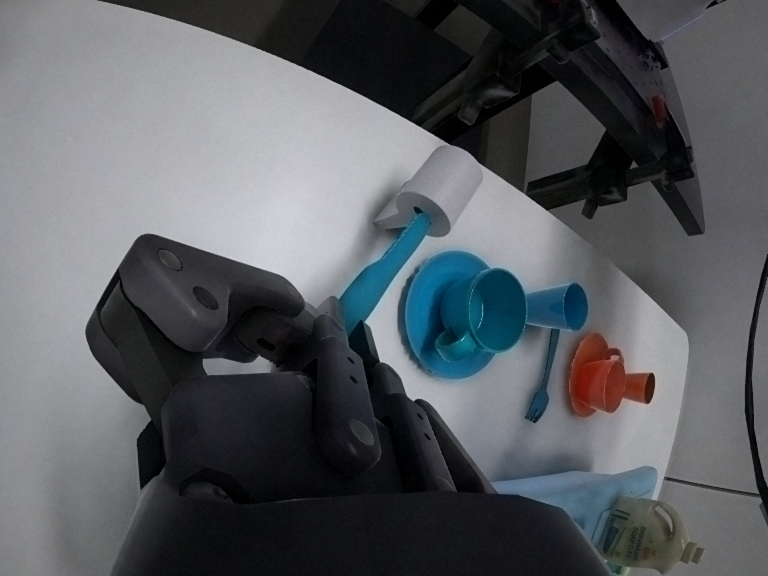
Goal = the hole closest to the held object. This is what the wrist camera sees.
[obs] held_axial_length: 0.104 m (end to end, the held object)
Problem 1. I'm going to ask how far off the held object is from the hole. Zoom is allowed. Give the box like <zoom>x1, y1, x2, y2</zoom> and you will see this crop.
<zoom>370, 170, 470, 270</zoom>
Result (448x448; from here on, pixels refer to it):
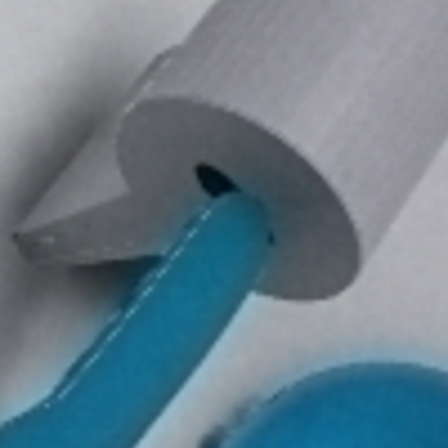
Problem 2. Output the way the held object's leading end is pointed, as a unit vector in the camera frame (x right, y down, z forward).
[0.51, -0.69, 0.50]
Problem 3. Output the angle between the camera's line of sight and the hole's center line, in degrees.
57.9°
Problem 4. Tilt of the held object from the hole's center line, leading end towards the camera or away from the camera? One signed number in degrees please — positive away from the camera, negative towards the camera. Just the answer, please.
11.1
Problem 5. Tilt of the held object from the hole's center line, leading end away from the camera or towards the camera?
away
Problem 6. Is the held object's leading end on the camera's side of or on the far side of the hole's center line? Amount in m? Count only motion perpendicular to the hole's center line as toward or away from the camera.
camera's side, 0.0064 m
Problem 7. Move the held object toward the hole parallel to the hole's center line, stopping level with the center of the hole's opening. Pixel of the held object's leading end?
(266, 194)
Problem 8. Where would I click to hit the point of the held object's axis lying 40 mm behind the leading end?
(99, 412)
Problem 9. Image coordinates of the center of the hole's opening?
(234, 204)
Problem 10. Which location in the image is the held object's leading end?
(258, 205)
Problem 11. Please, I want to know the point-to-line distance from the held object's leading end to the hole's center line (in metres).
0.0069 m
